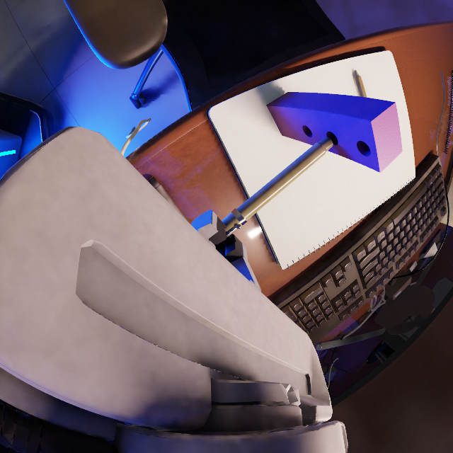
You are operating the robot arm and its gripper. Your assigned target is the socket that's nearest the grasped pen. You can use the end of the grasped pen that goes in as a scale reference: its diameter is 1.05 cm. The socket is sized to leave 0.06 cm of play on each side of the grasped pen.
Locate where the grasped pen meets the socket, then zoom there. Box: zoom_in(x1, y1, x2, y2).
zoom_in(280, 100, 380, 200)
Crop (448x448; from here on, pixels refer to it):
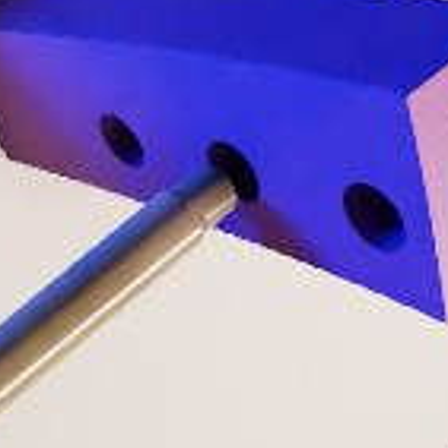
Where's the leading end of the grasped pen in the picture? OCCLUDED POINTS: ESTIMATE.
(219, 185)
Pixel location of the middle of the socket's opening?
(233, 172)
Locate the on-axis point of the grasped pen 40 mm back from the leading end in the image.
(50, 326)
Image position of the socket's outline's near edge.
(248, 160)
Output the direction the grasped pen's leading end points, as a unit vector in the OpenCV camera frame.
[0.76, -0.64, -0.07]
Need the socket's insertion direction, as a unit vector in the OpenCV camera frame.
[0.79, -0.61, -0.04]
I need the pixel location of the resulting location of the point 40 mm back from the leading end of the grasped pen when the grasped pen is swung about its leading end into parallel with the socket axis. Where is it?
(44, 315)
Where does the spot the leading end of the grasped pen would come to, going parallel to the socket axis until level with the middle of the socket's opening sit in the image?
(224, 180)
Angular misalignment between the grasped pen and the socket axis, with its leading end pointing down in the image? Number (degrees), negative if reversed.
-2.8
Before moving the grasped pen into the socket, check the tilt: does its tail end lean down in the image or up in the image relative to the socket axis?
Down
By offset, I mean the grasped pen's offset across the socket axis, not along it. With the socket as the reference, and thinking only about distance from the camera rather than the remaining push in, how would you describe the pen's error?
Further from the camera than the target
